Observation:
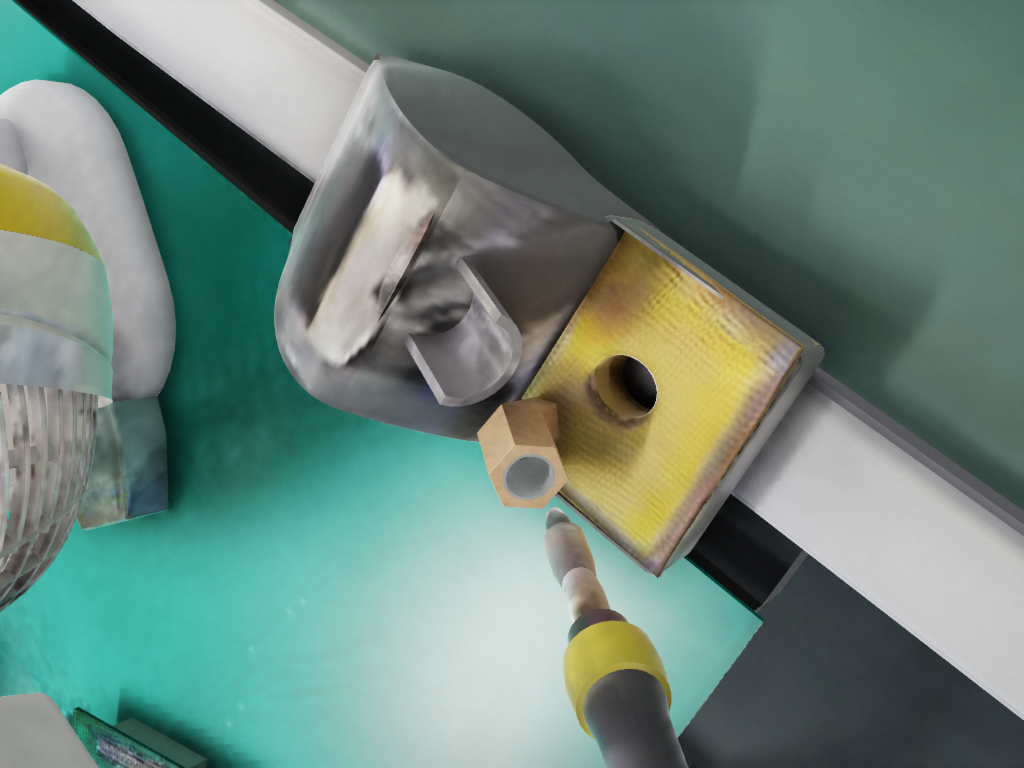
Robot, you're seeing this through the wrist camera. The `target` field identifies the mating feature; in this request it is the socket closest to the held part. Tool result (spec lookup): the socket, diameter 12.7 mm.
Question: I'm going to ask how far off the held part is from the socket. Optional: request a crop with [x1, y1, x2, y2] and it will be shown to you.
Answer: [400, 400, 640, 640]
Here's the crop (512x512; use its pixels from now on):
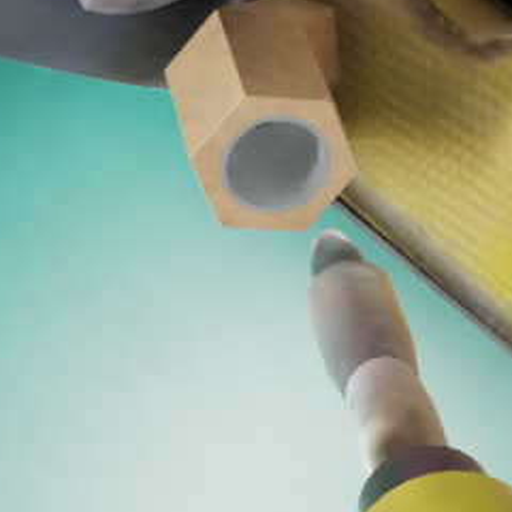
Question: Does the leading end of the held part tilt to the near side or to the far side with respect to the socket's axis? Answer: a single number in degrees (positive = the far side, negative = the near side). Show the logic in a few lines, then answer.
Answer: If it were straight, the held part would be seen about 33° from end-on
It's seen about 28° from end-on
Its rear end leans 33 - 28 = 5° to the near side, so its leading end points to the far side
So: +5
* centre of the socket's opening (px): [275, 164]
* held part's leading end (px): [326, 237]
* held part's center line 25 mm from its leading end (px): [363, 337]
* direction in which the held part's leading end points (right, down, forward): [-0.13, -0.35, 0.93]
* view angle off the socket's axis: 31 deg
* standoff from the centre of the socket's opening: 19.7 mm
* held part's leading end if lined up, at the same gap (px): [302, 245]
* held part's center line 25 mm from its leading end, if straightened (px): [368, 354]
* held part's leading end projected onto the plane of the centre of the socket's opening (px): [298, 157]
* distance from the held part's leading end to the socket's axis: 3.1 mm
